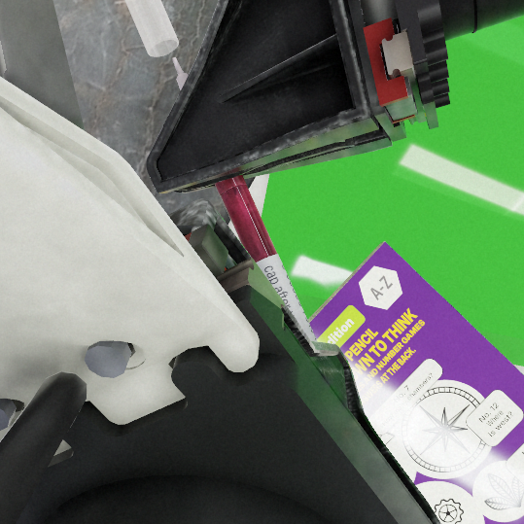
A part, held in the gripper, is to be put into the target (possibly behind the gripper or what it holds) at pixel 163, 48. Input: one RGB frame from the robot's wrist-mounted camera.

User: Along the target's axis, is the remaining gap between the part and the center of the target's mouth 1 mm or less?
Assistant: No
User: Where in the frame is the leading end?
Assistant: (174, 58)
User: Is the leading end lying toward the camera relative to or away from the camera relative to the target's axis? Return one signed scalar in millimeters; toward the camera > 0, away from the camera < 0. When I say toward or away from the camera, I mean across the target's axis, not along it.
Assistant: -1
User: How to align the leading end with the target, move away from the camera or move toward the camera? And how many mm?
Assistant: Toward, 1 mm
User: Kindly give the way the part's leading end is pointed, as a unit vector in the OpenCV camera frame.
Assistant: [-0.41, -0.91, 0.02]
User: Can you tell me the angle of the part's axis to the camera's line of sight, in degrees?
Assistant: 65°
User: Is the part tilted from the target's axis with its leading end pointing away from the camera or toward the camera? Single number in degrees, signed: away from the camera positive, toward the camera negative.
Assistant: 1
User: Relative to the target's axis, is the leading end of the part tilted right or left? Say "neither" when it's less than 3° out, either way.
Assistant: neither
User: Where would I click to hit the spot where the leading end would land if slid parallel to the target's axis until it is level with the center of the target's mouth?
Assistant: (169, 47)
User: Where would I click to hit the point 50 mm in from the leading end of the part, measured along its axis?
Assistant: (233, 190)
